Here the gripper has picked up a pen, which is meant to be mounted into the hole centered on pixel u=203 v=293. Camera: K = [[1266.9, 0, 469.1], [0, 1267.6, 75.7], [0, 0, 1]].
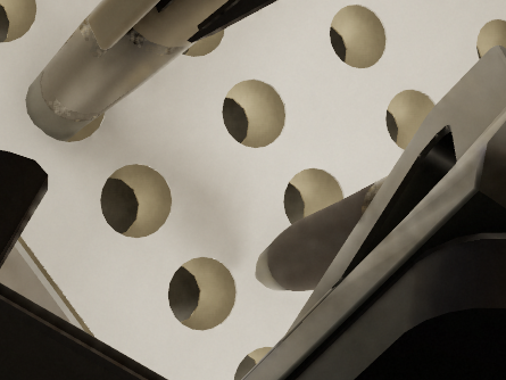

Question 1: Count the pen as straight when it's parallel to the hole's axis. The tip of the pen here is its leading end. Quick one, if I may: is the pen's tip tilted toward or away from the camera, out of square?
Away

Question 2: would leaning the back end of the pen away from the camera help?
yes

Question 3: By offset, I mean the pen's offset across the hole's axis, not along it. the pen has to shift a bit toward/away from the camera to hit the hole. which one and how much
toward, 6.6 mm

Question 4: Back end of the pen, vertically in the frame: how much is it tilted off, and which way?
7°, up

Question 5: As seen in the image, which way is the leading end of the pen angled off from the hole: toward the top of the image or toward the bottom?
bottom

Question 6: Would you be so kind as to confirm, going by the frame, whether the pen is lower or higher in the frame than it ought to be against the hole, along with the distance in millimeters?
Higher, 2.5 mm

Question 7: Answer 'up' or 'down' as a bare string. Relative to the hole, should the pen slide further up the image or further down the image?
down

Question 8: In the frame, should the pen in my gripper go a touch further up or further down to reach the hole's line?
down
